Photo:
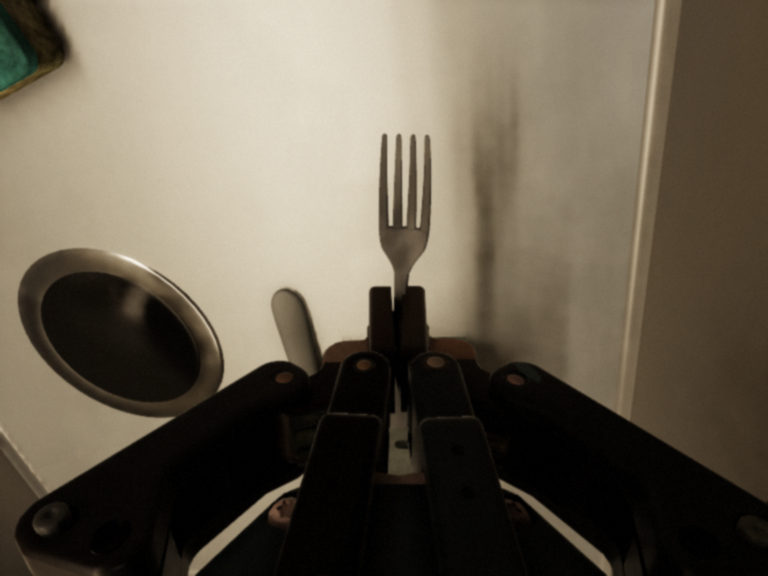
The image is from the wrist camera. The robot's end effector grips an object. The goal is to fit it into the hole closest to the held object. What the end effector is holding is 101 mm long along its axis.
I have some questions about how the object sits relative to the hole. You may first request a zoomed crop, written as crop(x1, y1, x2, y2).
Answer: crop(340, 380, 440, 480)
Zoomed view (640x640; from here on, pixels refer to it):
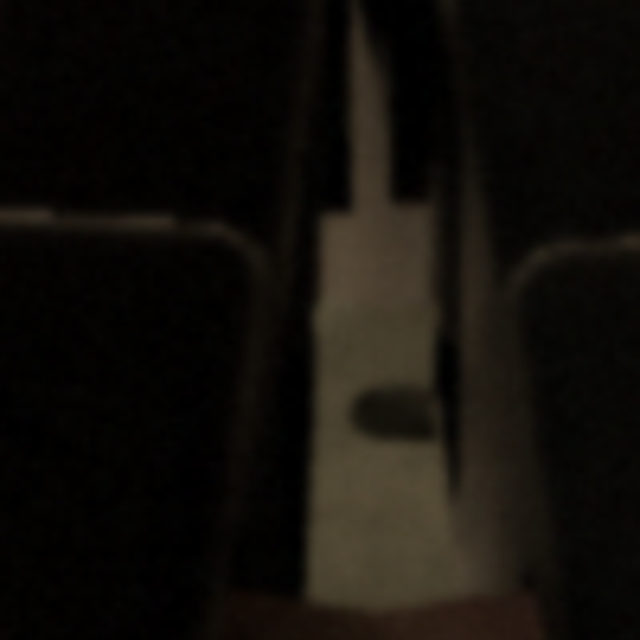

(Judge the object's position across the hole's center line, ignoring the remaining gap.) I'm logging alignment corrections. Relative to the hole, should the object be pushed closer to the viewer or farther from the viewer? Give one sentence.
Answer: It should be pushed farther from the viewer.

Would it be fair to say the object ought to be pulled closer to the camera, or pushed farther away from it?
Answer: pushed

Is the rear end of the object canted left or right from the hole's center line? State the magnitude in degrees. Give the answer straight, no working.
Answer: 10 degrees right

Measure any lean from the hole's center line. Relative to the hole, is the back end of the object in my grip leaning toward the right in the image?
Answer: Yes

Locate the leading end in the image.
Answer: x=376, y=301

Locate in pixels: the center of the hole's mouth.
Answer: x=415, y=413

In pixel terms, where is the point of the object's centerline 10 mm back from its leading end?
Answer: x=379, y=159

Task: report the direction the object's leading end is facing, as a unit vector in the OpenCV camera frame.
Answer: [0.00, 0.89, 0.46]

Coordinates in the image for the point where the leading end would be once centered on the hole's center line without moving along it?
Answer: x=386, y=262

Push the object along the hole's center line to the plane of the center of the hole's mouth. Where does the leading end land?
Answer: x=406, y=453
